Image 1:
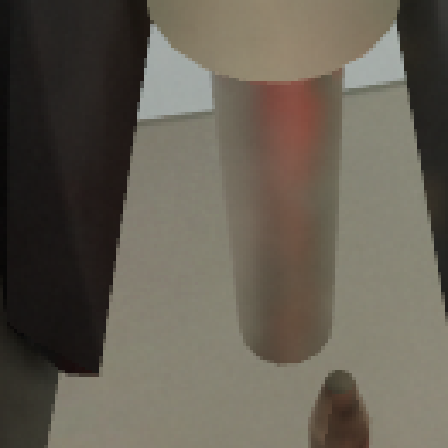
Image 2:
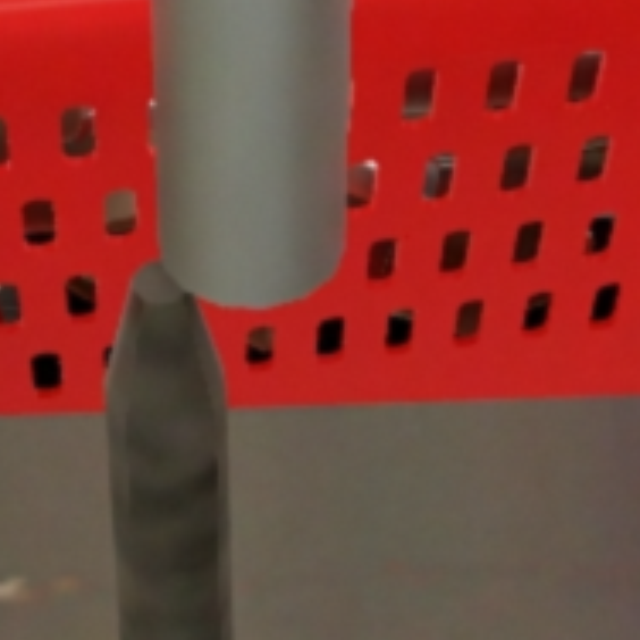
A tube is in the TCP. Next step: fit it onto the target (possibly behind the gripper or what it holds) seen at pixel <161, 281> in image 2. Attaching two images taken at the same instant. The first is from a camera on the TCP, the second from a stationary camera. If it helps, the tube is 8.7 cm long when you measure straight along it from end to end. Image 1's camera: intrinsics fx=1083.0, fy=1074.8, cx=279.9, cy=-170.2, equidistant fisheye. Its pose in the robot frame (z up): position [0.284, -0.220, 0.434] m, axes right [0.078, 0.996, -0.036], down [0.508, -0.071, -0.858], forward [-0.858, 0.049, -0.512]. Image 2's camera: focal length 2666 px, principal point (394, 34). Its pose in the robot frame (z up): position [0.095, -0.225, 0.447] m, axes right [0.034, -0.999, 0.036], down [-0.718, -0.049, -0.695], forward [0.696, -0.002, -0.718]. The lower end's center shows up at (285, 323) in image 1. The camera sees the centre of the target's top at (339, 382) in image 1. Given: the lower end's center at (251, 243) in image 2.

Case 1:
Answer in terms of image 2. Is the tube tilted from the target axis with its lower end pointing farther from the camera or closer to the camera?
Closer
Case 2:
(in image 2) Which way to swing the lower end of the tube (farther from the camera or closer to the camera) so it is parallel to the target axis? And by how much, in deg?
7.8° farther
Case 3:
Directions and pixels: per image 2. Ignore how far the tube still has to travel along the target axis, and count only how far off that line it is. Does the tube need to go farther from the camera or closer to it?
Farther from the camera, by 4.9 mm.
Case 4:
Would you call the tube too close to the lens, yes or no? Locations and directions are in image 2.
Yes
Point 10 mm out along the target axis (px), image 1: (339, 344)
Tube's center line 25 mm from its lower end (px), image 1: (282, 230)
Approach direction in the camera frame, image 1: [0.04, 0.86, 0.51]
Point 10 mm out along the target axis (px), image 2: (157, 186)
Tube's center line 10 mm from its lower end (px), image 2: (251, 126)
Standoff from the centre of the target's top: 9.7 mm
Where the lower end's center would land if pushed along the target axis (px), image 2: (251, 335)
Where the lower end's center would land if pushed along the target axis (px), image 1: (288, 360)
